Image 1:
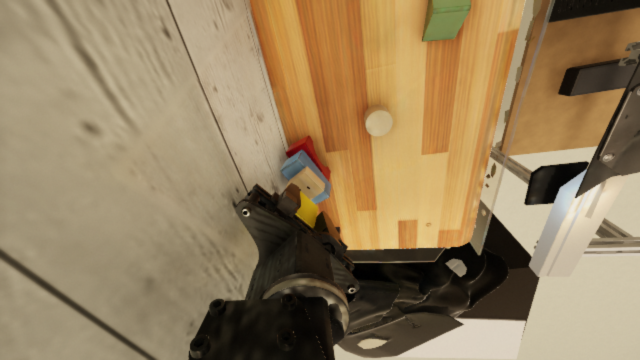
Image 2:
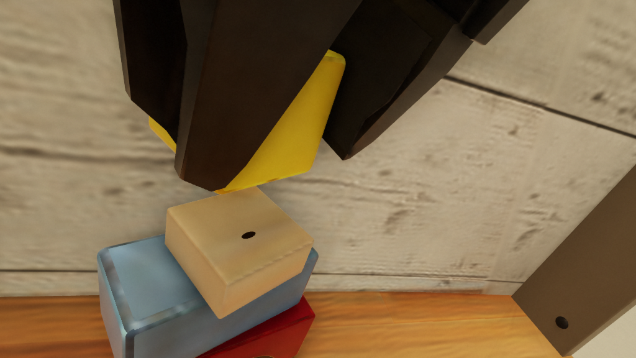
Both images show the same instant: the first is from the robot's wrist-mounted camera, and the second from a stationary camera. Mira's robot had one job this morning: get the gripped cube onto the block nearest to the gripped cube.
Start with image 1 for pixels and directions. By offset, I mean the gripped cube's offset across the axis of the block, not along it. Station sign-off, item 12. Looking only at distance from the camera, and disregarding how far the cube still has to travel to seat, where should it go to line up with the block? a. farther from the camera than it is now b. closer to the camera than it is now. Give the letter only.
b

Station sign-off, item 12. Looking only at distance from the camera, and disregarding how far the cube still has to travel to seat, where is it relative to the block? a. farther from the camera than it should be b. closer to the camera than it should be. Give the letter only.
a

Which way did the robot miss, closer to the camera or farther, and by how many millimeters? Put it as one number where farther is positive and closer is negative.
+7.2 mm
